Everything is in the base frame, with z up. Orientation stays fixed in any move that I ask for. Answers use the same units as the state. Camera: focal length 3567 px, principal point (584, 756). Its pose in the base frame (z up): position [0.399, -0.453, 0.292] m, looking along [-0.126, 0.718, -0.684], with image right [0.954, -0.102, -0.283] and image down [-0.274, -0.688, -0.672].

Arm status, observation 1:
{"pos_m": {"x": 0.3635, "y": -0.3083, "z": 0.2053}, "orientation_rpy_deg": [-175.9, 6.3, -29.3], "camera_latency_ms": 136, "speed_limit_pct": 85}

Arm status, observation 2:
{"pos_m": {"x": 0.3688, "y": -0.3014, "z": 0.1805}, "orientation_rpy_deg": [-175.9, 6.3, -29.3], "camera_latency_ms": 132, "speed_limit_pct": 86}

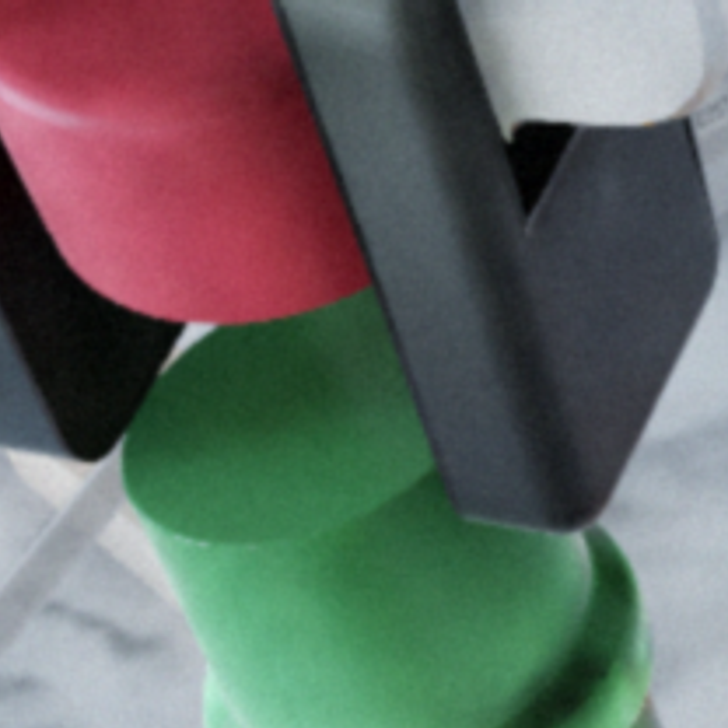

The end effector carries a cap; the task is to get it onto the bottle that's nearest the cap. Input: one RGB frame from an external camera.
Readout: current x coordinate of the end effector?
0.3688 m

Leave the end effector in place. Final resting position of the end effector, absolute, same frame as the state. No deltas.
{"x": 0.3688, "y": -0.3014, "z": 0.1805}

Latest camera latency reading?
132 ms
